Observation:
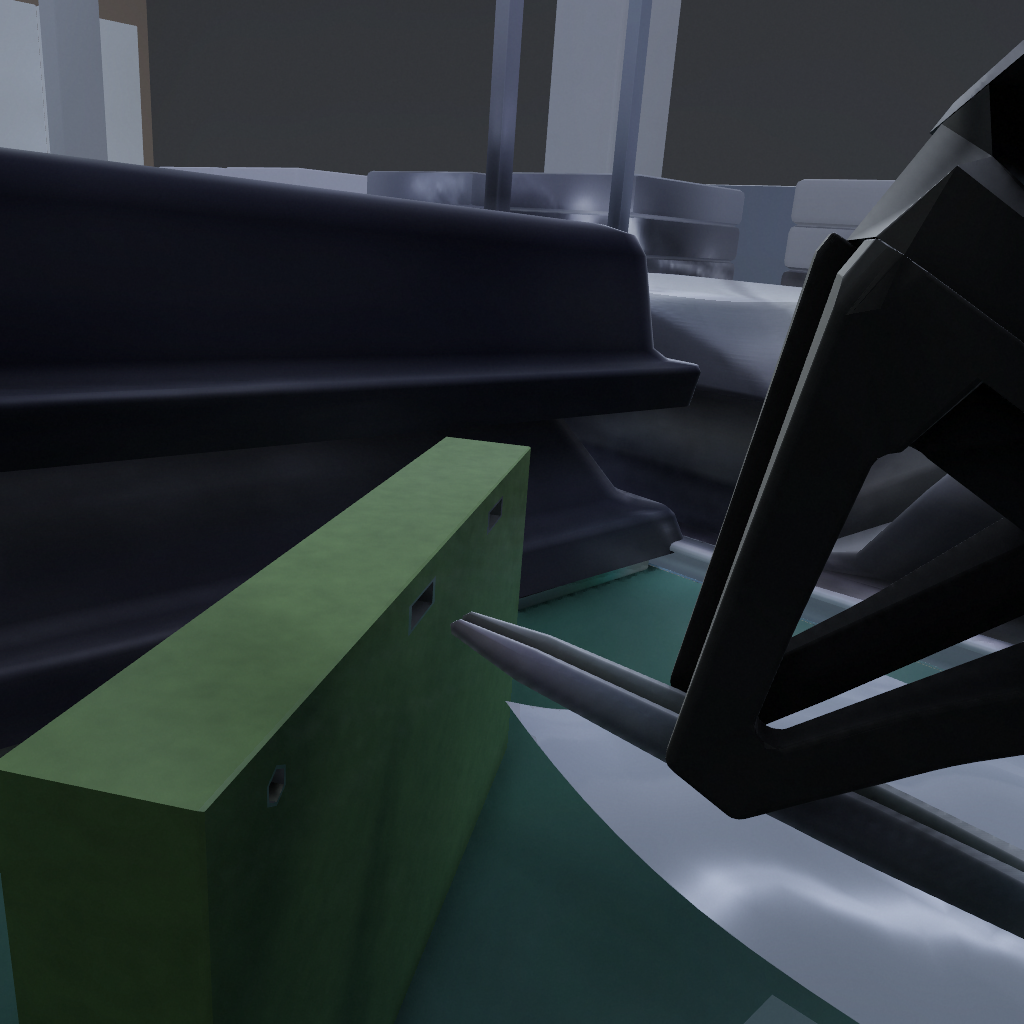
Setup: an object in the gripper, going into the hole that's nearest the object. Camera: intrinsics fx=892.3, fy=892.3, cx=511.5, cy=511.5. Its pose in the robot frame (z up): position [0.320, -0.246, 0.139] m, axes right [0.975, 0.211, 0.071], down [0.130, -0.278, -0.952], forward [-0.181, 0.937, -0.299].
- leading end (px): (455, 619)
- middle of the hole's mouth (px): (422, 604)
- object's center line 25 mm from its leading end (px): (589, 684)
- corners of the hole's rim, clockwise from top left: (433, 580), (432, 603), (411, 630), (411, 606)
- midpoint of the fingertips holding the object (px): (701, 745)
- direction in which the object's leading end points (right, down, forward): [-0.90, -0.41, 0.15]
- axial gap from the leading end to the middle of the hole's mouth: 7.1 mm
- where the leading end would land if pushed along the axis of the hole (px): (415, 613)

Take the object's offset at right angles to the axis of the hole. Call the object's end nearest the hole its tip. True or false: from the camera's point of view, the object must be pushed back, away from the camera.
True

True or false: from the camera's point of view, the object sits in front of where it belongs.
True

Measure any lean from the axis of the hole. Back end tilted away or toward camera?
away

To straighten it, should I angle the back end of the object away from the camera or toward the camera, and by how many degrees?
Toward the camera, 3 degrees

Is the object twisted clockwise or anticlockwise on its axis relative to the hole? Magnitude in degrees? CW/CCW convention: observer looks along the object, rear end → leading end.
6 degrees clockwise

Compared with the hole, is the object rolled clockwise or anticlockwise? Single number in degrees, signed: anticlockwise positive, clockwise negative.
-6

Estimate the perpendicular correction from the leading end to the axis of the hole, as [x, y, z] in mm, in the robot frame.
[0.0, 3.9, 0.0]

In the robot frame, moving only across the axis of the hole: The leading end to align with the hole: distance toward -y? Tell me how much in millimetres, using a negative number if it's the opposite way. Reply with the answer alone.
-3.9

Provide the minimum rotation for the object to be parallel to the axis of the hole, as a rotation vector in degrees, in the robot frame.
[0, -16, 4]

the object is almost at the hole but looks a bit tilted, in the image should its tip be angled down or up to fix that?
its tip should be angled down.

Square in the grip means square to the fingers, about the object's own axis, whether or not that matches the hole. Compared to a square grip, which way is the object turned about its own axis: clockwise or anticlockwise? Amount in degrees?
7 degrees clockwise
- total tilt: 17 degrees
